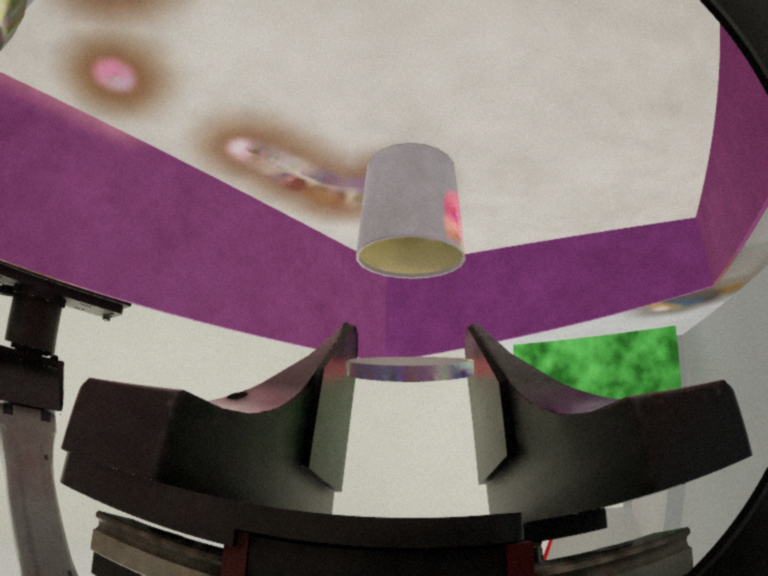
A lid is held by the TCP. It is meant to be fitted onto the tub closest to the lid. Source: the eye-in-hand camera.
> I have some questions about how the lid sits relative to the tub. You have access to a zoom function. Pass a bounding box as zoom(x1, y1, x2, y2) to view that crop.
zoom(320, 250, 500, 430)
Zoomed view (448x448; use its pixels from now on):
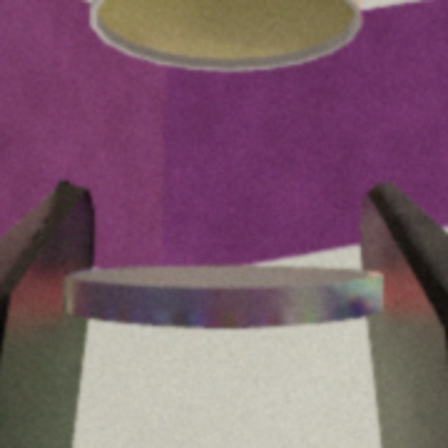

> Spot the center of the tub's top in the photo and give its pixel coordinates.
(225, 25)

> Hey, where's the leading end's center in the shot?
(222, 275)

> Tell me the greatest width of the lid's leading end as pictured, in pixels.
319 px

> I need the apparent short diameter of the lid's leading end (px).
23 px

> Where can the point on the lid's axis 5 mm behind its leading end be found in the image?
(222, 308)

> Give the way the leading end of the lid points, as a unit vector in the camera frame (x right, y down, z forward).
[0.00, -0.99, 0.13]

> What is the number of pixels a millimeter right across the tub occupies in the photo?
6.2

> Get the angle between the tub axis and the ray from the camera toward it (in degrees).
68°

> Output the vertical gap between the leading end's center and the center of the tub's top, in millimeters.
39.9 mm

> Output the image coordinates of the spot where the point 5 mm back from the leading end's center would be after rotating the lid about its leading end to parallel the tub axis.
(221, 308)

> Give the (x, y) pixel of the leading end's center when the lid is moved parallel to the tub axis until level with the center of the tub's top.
(226, 25)

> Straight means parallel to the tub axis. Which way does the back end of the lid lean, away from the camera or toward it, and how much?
Away from the camera, 10 degrees.

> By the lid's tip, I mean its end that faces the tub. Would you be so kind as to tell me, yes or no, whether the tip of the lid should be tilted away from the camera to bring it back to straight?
Yes

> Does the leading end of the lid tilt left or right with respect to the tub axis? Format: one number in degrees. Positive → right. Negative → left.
-1

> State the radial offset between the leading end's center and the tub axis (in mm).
0.1 mm
